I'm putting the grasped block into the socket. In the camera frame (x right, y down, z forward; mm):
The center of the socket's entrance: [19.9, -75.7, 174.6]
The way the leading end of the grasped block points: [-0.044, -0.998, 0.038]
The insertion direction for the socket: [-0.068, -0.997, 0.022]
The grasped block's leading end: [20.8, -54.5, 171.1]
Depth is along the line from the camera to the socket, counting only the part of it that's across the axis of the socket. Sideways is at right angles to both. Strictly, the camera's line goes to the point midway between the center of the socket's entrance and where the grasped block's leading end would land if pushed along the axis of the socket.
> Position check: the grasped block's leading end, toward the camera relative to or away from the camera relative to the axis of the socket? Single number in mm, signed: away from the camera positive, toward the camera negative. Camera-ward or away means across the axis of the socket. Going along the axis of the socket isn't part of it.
-3.0
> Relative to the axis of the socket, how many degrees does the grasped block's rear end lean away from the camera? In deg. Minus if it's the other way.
-1
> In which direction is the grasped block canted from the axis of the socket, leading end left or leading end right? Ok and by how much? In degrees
1 degree right
